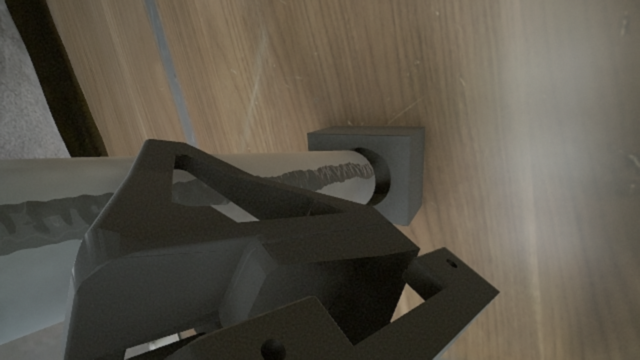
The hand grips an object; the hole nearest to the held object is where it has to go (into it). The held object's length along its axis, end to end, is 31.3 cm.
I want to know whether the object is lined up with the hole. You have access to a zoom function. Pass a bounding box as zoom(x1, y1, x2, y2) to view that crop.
zoom(190, 40, 440, 290)
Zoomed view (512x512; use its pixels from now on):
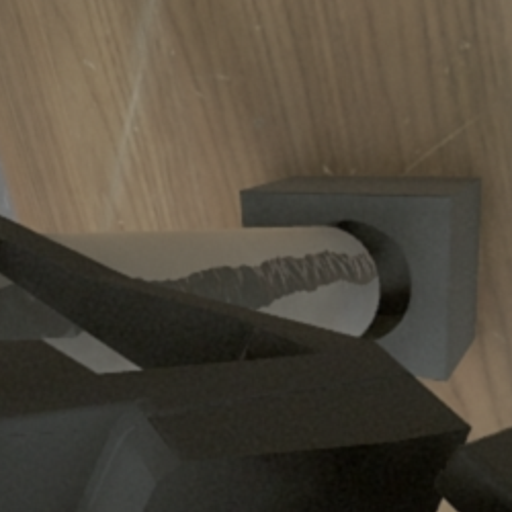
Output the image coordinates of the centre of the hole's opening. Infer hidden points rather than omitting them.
(348, 282)
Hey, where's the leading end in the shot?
(323, 287)
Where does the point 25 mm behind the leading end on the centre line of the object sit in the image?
(287, 294)
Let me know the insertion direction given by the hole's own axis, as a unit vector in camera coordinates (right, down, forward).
[0.50, -0.28, 0.82]
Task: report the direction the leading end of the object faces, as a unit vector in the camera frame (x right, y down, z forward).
[0.55, -0.09, 0.83]
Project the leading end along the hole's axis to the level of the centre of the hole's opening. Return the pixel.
(328, 284)
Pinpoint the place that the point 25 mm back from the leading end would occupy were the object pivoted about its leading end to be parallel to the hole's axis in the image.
(291, 308)
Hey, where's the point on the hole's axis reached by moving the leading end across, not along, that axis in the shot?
(343, 286)
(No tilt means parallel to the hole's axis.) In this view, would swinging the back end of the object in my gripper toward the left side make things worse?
Yes
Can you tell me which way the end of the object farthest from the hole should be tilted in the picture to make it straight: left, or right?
Right
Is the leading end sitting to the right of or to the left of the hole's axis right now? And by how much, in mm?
8 mm left
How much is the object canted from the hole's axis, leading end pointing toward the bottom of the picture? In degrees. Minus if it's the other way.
+10.2
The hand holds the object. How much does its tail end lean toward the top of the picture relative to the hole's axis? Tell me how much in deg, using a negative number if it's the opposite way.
+10.2
